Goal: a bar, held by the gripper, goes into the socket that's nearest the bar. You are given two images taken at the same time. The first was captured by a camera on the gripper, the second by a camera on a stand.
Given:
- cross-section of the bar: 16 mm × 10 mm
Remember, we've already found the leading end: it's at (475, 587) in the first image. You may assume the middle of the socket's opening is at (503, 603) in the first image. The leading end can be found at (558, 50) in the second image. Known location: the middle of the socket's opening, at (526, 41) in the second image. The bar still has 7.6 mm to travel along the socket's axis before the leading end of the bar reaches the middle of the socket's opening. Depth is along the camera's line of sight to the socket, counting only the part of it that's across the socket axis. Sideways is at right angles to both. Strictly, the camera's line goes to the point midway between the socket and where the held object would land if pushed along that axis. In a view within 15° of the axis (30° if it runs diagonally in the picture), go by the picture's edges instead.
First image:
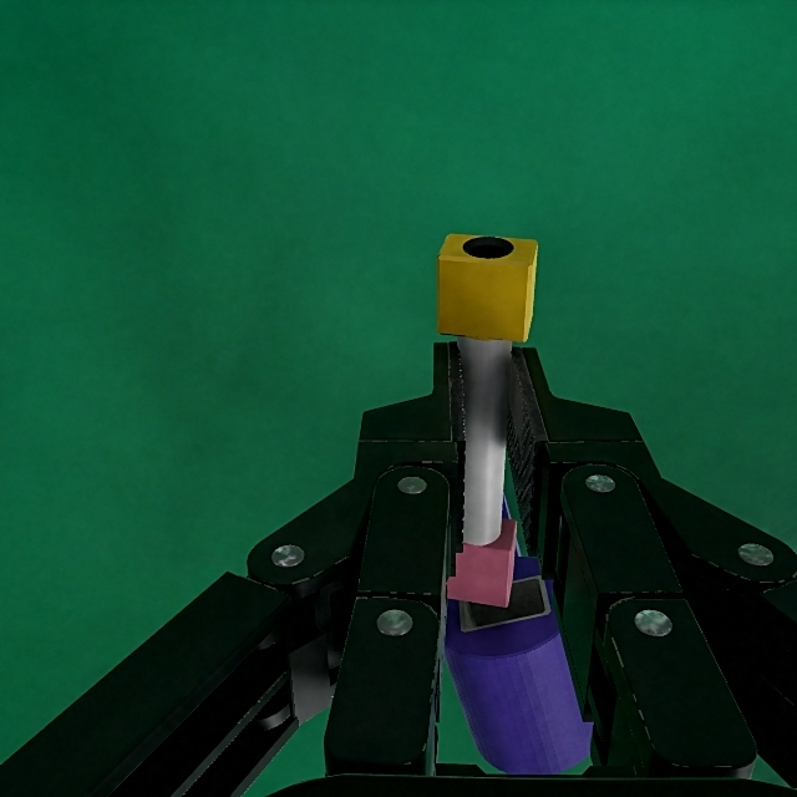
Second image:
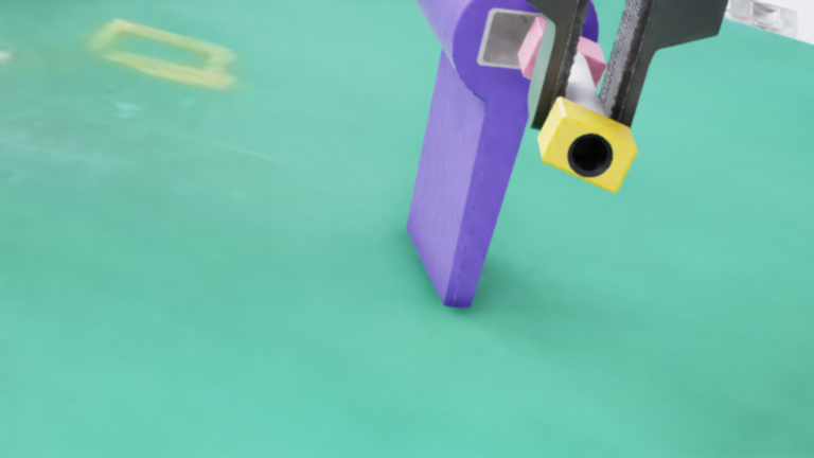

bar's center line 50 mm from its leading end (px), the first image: (481, 407)
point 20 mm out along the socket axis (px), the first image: (482, 534)
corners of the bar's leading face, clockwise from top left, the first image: (444, 565), (513, 576), (507, 609), (435, 598)
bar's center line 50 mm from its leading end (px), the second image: (576, 109)
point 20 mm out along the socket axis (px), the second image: (552, 79)
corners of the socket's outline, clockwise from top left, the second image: (494, 11), (571, 20), (558, 69), (481, 61)
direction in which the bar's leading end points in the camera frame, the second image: [-0.02, -0.30, 0.95]
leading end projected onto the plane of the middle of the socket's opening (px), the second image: (549, 35)
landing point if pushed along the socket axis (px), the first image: (483, 612)
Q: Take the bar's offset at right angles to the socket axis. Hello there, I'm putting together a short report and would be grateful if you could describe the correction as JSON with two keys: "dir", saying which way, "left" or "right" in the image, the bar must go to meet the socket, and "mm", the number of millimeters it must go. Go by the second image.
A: {"dir": "left", "mm": 4.8}
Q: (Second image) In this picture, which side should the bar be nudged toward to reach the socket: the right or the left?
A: It should be nudged toward the left.
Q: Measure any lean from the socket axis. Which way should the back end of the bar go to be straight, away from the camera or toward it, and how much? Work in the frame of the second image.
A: Away from the camera, 17 degrees.
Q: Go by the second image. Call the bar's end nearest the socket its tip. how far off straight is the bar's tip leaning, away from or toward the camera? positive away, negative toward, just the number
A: +17°
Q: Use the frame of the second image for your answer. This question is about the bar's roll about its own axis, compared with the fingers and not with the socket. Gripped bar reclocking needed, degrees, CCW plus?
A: +12°
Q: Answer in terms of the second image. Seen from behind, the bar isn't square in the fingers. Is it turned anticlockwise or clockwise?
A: clockwise
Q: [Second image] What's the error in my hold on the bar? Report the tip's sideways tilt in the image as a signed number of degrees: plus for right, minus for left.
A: 4°
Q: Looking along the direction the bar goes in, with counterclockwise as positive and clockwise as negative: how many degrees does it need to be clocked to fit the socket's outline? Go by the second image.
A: 14°
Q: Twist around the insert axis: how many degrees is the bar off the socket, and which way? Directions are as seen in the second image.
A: 14°, clockwise
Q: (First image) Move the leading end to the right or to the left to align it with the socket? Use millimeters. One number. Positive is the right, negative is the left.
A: 5.1
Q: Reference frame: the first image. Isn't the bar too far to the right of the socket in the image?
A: No
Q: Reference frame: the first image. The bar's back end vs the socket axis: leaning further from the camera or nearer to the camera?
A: nearer
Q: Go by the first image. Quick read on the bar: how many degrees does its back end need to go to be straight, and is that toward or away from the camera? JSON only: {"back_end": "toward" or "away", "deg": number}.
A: {"back_end": "away", "deg": 11}
